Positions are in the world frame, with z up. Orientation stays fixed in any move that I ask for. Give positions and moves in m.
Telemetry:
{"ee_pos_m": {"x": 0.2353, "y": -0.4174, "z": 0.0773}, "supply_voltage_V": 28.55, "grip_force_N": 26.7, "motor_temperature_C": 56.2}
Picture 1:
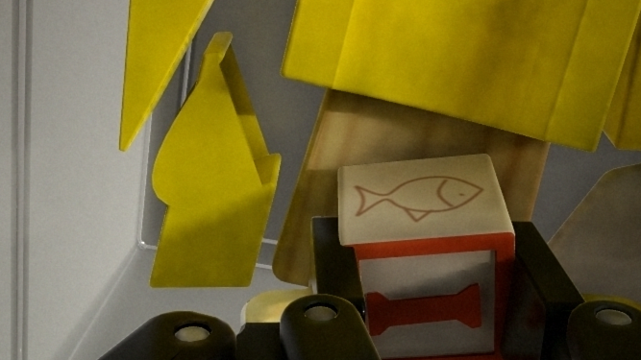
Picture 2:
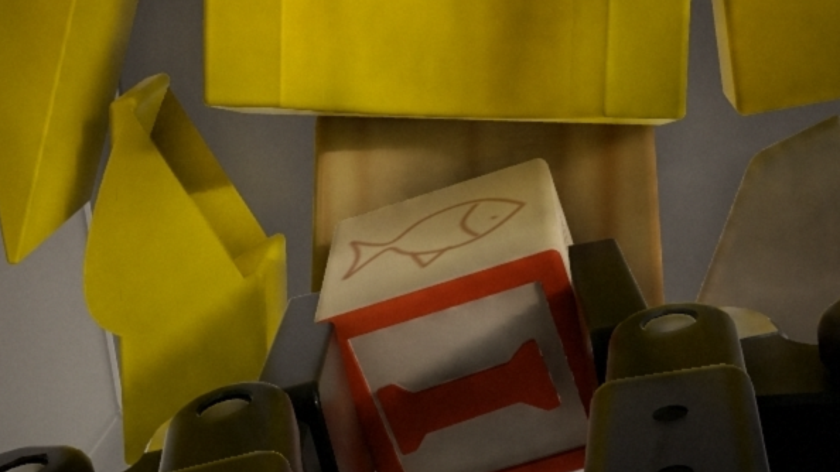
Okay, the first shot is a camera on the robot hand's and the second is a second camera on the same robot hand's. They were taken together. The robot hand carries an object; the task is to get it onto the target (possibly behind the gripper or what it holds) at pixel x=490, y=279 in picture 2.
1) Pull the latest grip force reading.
26.7 N
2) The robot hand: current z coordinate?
0.0773 m
